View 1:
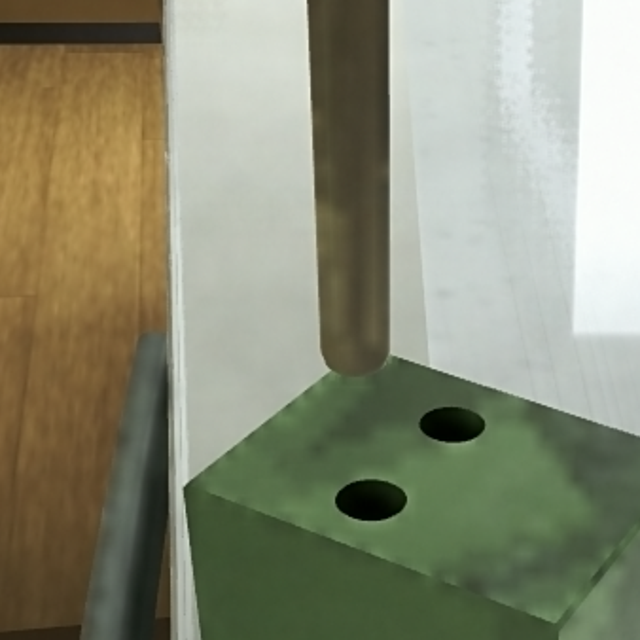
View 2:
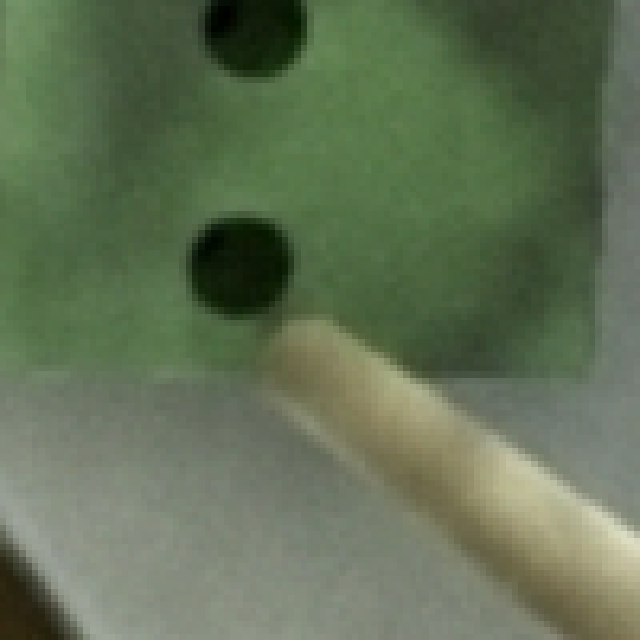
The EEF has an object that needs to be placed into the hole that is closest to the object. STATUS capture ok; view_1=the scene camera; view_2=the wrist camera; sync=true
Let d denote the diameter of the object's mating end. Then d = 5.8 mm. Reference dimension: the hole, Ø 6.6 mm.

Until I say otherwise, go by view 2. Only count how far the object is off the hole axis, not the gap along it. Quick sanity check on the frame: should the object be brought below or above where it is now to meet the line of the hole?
Above
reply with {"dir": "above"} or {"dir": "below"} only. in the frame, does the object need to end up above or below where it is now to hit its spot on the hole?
{"dir": "above"}
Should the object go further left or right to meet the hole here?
left
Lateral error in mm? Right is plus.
0.9 mm
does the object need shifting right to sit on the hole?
no
